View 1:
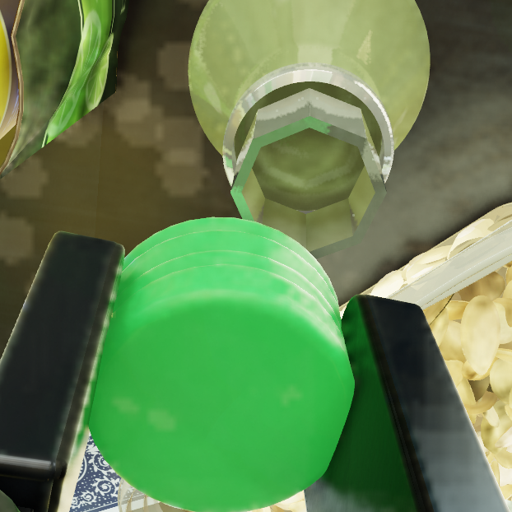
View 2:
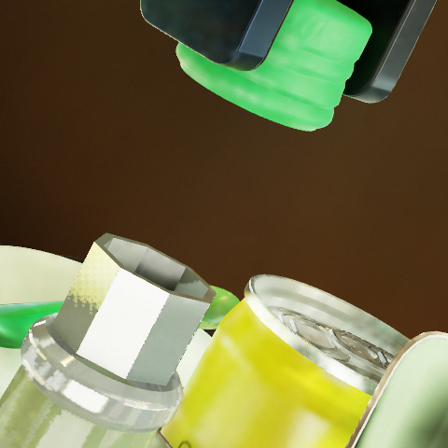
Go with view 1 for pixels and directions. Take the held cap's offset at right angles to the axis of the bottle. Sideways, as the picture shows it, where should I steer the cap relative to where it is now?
Further right
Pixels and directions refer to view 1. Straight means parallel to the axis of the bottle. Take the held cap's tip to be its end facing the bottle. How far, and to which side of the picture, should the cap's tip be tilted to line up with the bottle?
4.8° to the right
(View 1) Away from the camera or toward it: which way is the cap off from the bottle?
away
